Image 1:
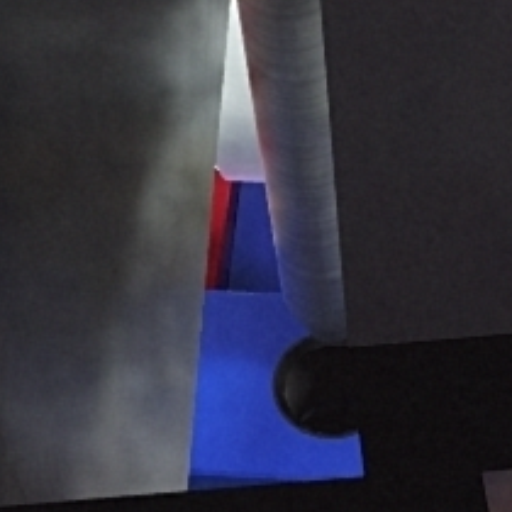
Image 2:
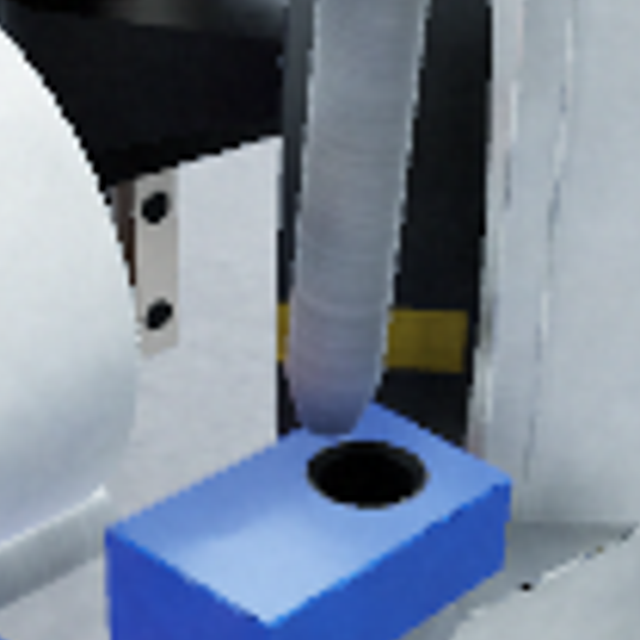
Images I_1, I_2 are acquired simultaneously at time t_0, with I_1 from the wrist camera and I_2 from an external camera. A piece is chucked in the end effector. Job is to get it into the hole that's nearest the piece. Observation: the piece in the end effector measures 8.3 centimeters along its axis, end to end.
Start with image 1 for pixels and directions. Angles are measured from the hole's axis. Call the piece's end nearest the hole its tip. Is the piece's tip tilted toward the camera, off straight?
No.
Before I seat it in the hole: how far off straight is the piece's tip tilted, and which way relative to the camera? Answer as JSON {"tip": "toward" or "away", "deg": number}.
{"tip": "away", "deg": 4}
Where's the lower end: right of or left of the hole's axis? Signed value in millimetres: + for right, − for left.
0.5
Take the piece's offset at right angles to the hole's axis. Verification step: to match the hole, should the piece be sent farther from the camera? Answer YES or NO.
NO
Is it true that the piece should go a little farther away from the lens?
No
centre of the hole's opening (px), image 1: [333, 383]
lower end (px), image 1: [331, 319]
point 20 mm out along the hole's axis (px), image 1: [314, 233]
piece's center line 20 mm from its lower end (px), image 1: [314, 179]
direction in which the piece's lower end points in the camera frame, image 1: [0.09, 0.67, 0.74]
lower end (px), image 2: [328, 425]
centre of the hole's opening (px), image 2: [368, 474]
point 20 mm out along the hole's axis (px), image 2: [380, 245]
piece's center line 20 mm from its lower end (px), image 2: [352, 199]
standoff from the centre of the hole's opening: 2.7 mm
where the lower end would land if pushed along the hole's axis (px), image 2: [327, 453]
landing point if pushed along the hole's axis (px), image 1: [333, 338]
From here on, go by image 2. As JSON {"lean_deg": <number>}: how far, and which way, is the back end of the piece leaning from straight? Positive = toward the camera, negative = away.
{"lean_deg": 2}
